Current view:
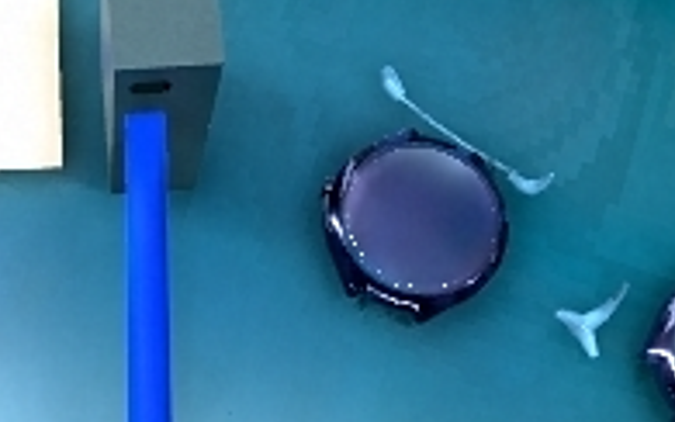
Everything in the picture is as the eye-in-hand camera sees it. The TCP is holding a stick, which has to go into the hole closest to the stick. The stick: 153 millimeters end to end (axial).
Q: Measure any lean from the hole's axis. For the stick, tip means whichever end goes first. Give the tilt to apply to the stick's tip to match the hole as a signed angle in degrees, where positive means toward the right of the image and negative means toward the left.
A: -3°
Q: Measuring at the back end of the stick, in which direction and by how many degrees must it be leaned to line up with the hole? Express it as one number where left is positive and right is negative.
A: -3°
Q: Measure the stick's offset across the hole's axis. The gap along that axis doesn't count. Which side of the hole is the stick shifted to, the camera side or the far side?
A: The camera side, 6 mm.
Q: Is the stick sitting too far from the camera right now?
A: No
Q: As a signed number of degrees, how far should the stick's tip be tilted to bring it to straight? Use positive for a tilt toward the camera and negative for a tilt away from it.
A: +5°
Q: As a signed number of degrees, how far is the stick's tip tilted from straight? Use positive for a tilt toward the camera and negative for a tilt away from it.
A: -5°
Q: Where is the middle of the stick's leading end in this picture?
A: (145, 113)
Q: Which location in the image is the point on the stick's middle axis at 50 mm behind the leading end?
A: (149, 346)
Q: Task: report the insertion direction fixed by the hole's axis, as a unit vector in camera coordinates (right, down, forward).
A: [-0.07, -0.96, 0.26]
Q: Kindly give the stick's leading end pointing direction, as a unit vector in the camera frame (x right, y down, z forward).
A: [0.00, -0.94, 0.33]
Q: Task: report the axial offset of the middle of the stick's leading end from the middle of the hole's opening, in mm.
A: 8 mm
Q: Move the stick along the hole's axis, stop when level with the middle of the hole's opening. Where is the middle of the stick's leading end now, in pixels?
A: (142, 76)
